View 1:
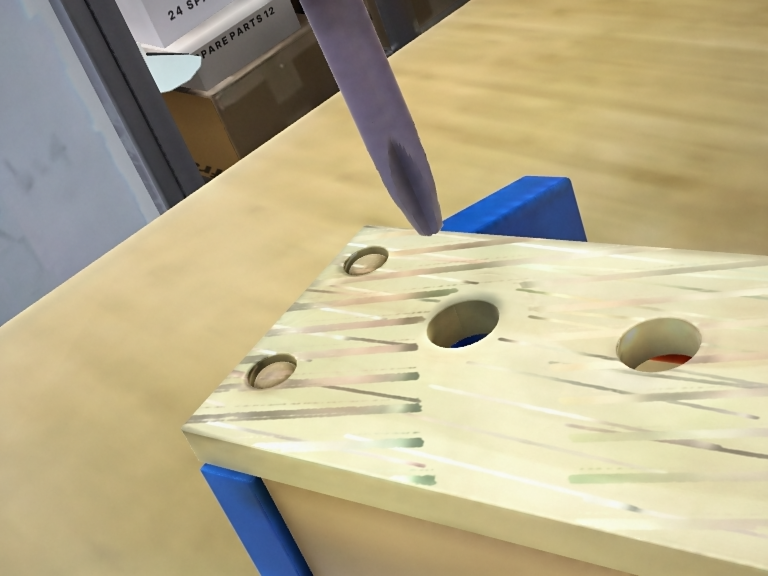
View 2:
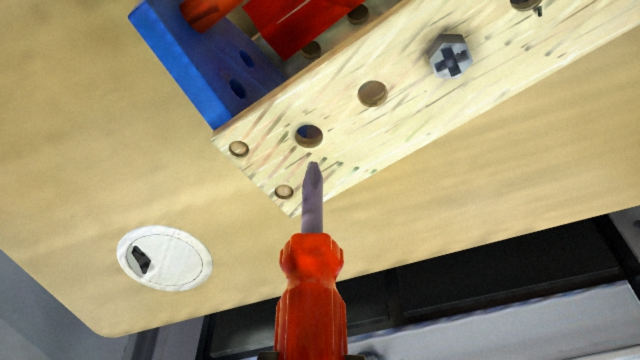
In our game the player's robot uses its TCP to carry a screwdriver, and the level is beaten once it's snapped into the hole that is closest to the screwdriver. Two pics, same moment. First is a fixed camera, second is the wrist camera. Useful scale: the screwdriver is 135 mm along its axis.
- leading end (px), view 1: [431, 230]
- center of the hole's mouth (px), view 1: [462, 322]
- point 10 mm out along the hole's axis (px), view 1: [448, 283]
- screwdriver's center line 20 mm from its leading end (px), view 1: [392, 140]
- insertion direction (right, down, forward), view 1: [0.31, 0.78, 0.54]
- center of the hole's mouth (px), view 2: [309, 136]
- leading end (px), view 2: [313, 164]
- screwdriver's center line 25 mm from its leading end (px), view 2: [312, 199]
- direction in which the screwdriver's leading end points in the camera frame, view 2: [0.00, -0.67, 0.74]
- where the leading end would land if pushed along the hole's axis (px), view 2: [313, 136]
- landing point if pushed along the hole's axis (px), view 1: [467, 328]
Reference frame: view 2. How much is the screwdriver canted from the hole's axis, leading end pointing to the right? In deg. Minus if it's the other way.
0
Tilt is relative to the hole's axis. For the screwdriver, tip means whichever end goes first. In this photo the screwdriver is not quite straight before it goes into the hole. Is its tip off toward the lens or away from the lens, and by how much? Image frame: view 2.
Toward the lens, 3°
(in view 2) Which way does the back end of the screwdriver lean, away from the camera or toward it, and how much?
Away from the camera, 3 degrees.
